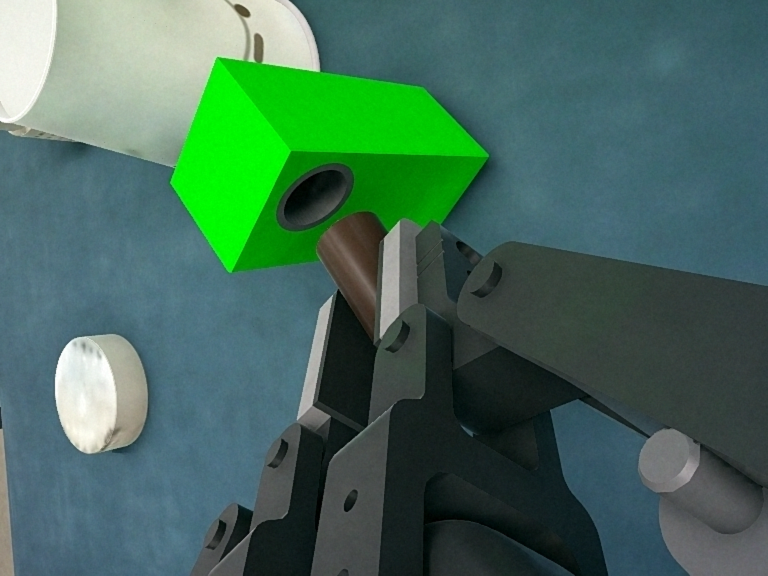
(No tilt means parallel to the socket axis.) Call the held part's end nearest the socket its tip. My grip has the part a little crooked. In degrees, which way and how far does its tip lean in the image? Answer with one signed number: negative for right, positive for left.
-4°
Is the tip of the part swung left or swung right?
It's swung right.
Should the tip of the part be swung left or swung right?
It should be swung left.
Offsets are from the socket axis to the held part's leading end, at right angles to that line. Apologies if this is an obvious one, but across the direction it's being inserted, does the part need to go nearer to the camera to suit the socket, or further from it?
further
